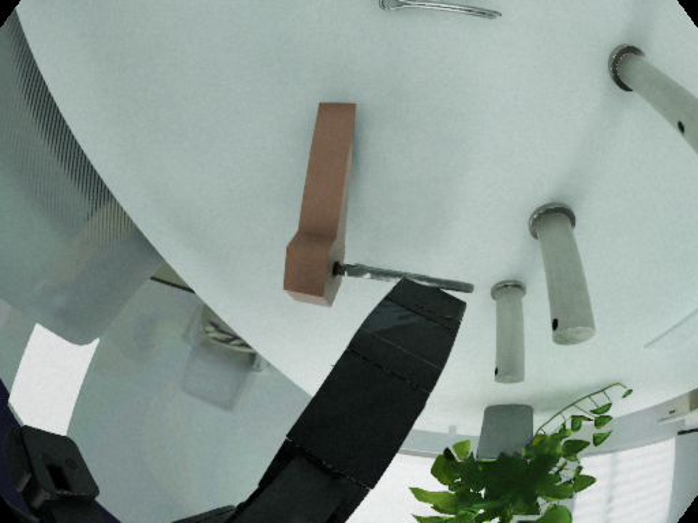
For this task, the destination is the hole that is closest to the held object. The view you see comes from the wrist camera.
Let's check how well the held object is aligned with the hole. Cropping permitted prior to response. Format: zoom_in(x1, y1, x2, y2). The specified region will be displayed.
zoom_in(300, 190, 440, 330)
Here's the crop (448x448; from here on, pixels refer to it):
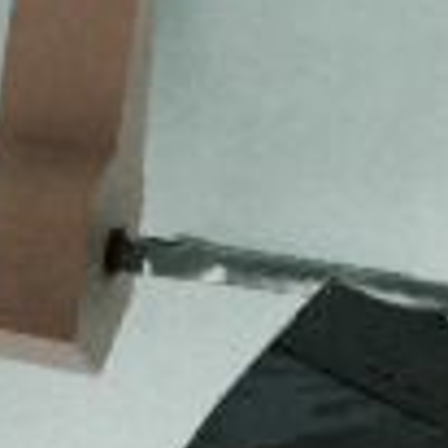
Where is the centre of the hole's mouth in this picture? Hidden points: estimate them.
[114, 253]
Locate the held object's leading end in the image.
[117, 251]
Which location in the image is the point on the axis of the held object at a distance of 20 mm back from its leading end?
[280, 276]
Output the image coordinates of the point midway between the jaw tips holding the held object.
[432, 310]
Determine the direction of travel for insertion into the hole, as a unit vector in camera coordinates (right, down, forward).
[-0.97, -0.15, 0.19]
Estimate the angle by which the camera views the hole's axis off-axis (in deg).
77
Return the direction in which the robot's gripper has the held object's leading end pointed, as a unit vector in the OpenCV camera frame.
[-0.97, -0.14, 0.18]
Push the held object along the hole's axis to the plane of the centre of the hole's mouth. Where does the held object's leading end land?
[108, 249]
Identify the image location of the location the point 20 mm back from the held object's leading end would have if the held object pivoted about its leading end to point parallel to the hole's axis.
[279, 277]
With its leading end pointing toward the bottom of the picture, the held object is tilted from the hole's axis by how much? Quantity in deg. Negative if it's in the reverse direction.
0
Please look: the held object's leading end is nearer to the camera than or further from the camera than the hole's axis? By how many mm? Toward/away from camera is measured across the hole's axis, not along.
Can't tell exactly from this view: somewhere between 12.0 mm nearer and 2.0 mm nearer. I'd look again from closer, or from another side.
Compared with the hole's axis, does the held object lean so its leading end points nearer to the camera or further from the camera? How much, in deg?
1 degree nearer
